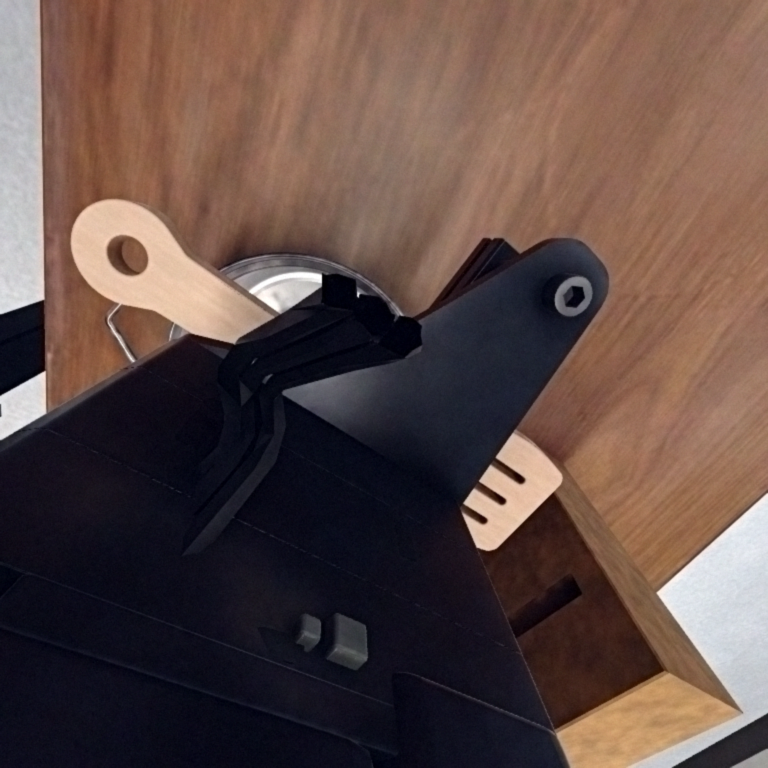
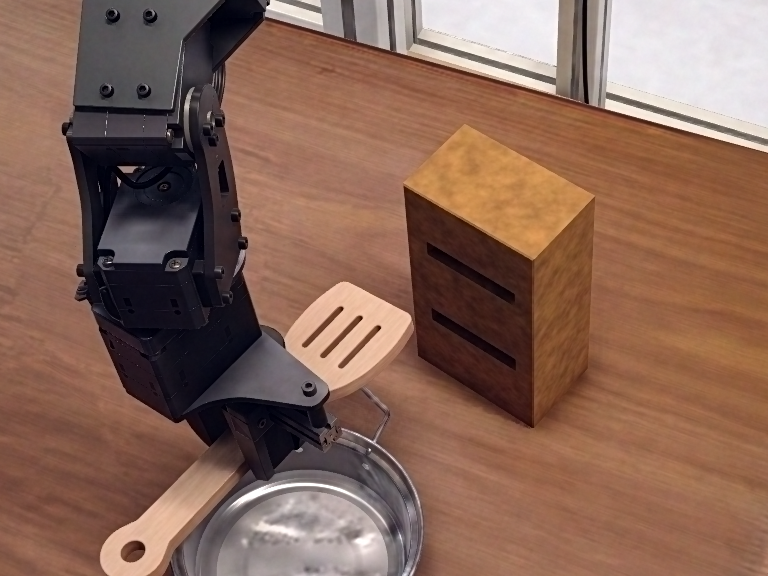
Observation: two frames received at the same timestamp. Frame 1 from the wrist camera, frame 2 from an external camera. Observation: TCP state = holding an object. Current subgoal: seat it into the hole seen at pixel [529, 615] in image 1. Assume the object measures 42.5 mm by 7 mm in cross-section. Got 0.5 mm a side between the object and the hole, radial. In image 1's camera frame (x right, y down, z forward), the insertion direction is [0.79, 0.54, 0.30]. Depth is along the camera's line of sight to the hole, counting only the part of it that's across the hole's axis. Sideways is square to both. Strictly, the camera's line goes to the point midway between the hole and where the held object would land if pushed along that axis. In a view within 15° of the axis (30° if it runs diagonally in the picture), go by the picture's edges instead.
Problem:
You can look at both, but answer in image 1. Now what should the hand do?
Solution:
Turn the object 7° clockwise, as seen from its rear end. Move the object 30.3 mm down in the image and 2.9 mm away from the camera. Then push it straight in.
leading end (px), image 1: (524, 511)
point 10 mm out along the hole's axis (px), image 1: (510, 605)
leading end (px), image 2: (380, 302)
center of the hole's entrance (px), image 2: (470, 273)
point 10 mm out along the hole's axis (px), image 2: (454, 290)
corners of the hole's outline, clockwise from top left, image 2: (426, 241), (514, 294), (514, 306), (427, 254)
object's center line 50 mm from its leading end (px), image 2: (298, 387)
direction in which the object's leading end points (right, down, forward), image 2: [0.63, -0.65, 0.42]
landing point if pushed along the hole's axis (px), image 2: (418, 264)
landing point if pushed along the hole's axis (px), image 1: (568, 540)
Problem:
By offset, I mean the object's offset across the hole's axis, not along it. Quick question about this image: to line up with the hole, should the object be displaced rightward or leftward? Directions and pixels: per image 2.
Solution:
It should be displaced rightward.
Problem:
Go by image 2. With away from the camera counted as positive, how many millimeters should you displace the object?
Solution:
-25.1 mm
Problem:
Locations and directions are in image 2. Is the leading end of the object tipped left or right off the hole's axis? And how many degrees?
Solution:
left, 1°
